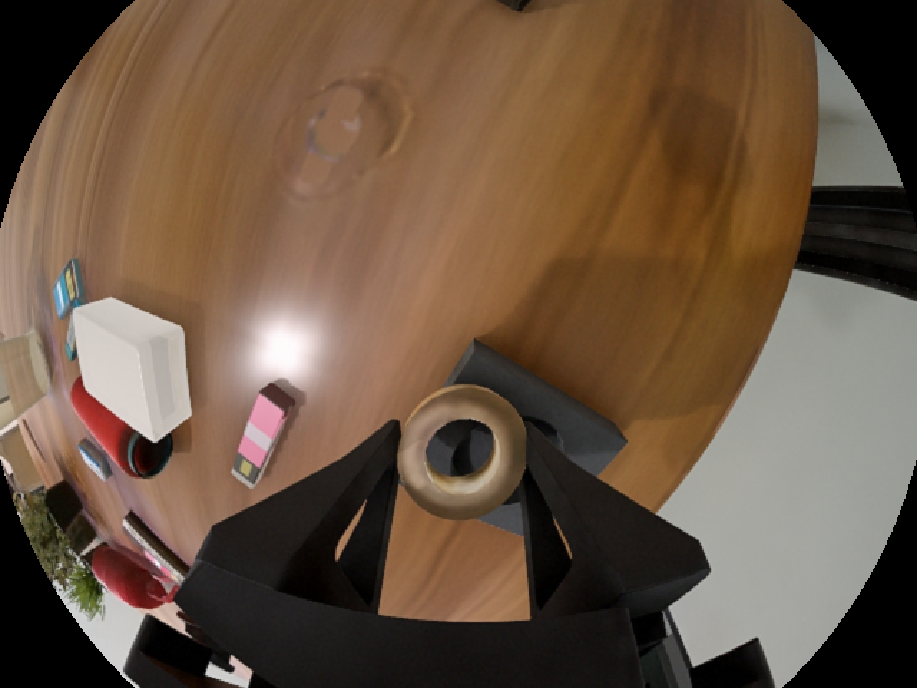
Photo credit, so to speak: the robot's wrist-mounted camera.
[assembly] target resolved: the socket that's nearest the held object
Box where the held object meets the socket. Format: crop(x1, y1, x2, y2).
crop(260, 210, 590, 540)
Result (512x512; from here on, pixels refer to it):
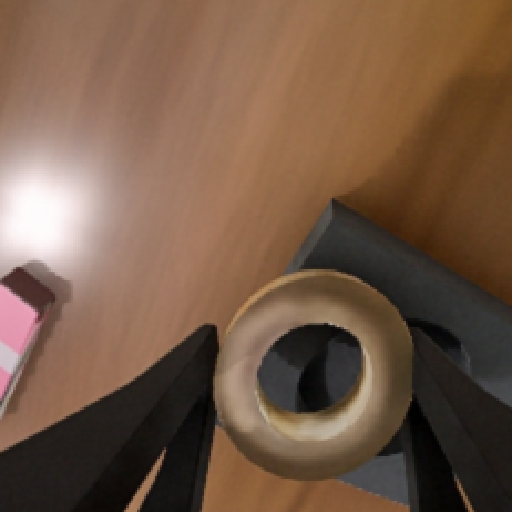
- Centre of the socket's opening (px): (383, 394)
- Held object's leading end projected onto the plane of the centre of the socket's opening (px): (309, 337)
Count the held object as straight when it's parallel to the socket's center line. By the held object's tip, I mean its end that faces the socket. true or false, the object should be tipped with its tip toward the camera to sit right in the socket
true
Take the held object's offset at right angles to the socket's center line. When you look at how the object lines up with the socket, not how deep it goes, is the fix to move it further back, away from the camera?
Yes
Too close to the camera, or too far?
Too close.
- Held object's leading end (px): (308, 363)
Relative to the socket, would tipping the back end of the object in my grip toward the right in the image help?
No
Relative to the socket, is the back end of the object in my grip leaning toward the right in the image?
Yes
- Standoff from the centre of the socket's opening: 12 mm
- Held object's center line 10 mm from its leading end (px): (307, 373)
